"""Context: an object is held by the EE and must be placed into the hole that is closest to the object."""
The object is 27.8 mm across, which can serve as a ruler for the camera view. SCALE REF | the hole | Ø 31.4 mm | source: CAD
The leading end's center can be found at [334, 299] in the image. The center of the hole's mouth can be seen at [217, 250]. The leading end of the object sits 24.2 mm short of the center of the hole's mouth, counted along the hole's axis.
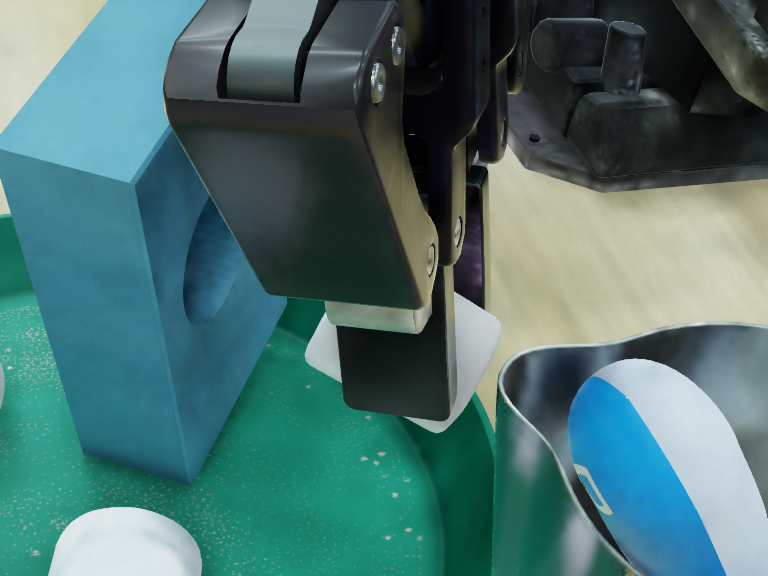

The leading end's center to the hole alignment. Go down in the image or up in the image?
up
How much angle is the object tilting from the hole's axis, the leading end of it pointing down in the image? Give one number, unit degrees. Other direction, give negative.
-15
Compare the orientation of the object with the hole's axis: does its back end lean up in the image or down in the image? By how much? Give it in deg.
down, 15°
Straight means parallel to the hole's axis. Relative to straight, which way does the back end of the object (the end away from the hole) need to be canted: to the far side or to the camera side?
Camera side
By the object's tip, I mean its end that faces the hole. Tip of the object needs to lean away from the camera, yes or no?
Yes
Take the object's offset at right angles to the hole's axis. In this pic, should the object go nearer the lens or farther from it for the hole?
Nearer
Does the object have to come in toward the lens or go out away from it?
in
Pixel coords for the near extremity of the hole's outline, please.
[190, 242]
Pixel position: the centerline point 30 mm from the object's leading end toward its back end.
[461, 373]
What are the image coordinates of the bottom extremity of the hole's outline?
[196, 326]
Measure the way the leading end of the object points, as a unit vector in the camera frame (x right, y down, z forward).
[-0.86, -0.50, -0.06]
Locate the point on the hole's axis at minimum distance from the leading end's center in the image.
[329, 281]
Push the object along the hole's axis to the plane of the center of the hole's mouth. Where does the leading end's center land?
[225, 269]
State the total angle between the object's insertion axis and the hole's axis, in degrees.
22°
